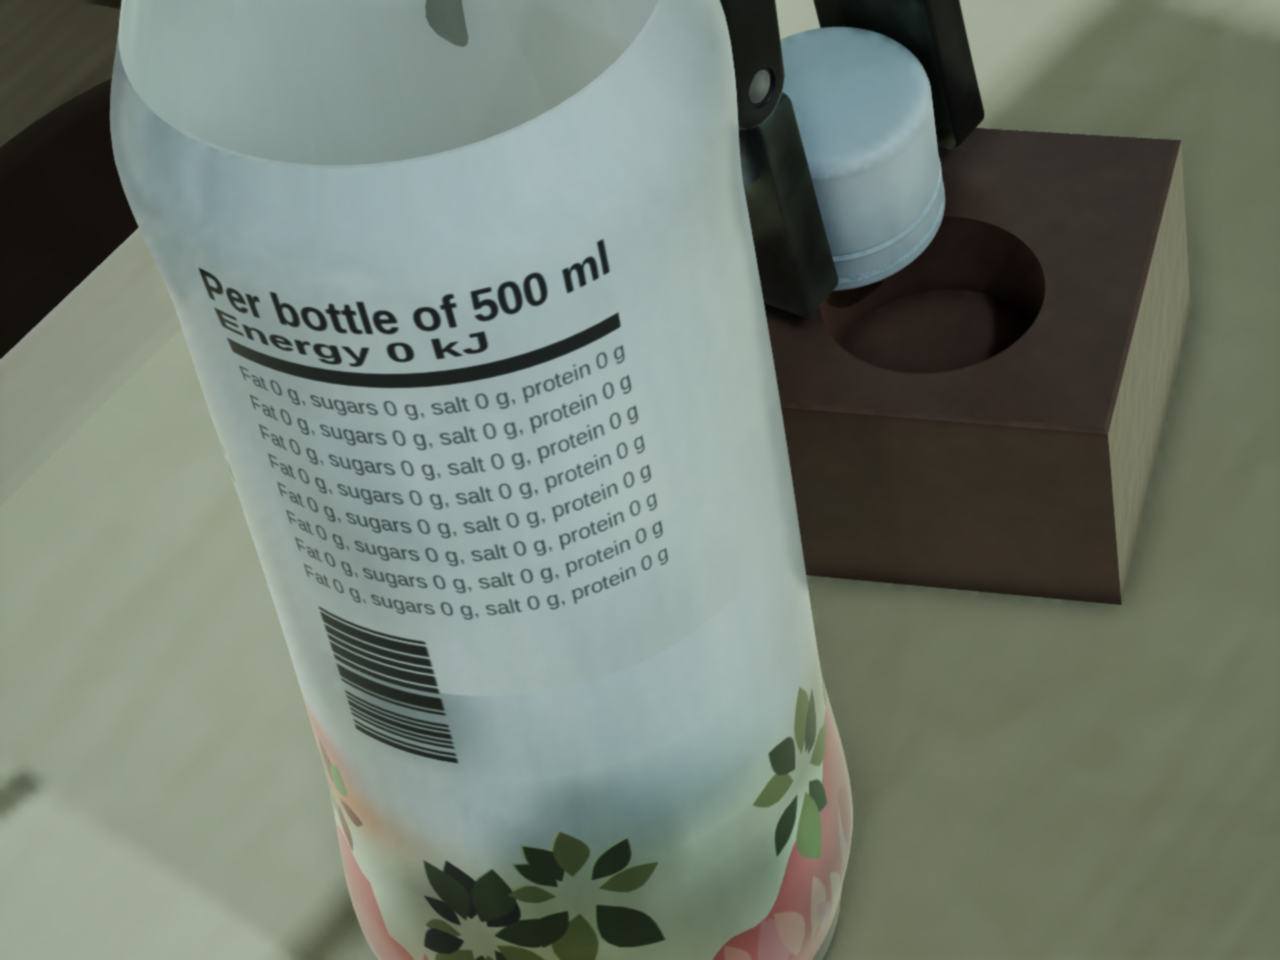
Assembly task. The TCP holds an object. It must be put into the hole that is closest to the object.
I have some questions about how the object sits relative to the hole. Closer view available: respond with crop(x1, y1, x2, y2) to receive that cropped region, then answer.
crop(560, 10, 1140, 590)
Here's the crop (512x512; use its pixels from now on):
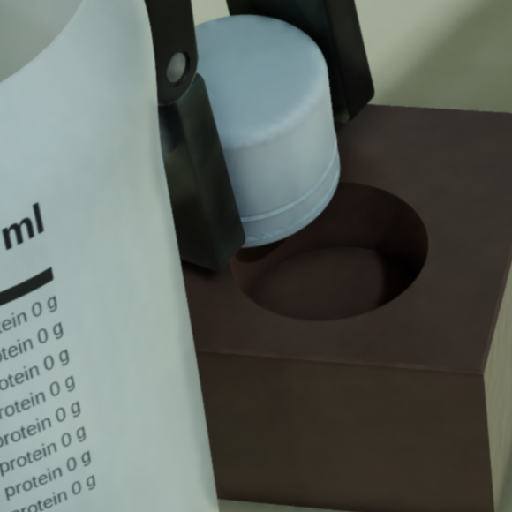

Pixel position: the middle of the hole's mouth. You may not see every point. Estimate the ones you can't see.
(328,250)

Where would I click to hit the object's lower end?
(245,178)

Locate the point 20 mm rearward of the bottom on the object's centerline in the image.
(231,91)

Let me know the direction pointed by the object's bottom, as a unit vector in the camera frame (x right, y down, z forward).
[0.16, 0.64, 0.76]

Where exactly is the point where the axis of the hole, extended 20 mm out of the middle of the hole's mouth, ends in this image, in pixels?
(316,155)

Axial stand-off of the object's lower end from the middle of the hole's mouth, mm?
1.5 mm

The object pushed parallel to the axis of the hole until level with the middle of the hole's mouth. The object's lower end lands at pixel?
(246,185)

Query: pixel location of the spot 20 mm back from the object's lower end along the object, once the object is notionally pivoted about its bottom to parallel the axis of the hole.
(232,84)

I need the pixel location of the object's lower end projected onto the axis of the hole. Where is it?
(327,243)

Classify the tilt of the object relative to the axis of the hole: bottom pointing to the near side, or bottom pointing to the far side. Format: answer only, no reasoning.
far side

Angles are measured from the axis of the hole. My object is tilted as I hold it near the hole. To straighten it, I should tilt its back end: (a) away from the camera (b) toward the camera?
a

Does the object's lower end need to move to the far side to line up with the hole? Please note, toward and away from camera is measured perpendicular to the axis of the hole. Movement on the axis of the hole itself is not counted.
no

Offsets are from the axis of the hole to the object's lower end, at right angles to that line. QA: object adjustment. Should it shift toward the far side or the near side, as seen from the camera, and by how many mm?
Near side, 18.2 mm

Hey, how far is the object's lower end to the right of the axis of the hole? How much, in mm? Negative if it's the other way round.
-11.7

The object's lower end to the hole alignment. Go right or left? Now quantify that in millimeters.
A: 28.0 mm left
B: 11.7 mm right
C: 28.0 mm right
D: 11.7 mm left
B

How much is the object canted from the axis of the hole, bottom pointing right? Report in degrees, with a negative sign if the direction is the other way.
1.1

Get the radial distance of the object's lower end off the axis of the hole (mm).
21.6 mm
